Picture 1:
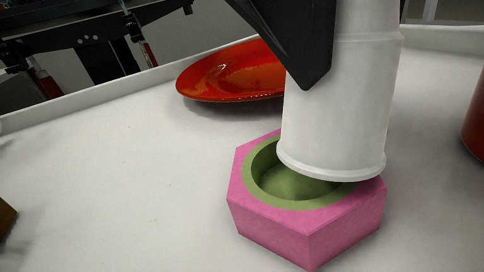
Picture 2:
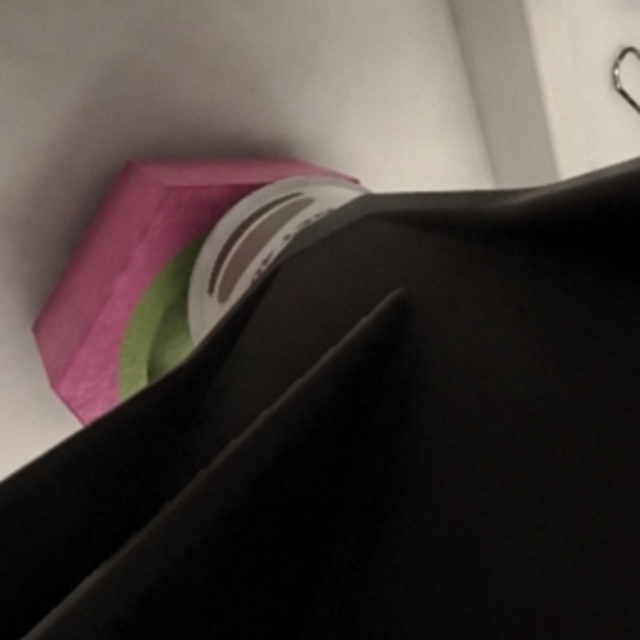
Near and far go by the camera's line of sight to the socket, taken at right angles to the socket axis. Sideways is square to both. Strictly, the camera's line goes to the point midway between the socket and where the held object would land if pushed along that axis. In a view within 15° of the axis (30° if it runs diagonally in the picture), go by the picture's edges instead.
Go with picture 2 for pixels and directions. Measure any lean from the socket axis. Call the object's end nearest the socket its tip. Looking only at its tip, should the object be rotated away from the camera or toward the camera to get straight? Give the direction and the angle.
Toward the camera, 14°

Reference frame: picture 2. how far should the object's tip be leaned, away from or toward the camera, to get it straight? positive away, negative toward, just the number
-14°

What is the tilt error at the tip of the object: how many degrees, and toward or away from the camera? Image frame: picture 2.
14° away from the camera

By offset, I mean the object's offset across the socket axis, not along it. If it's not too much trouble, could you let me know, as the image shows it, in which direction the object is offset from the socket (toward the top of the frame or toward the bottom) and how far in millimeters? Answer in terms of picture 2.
Toward the top of the frame, 13.3 mm
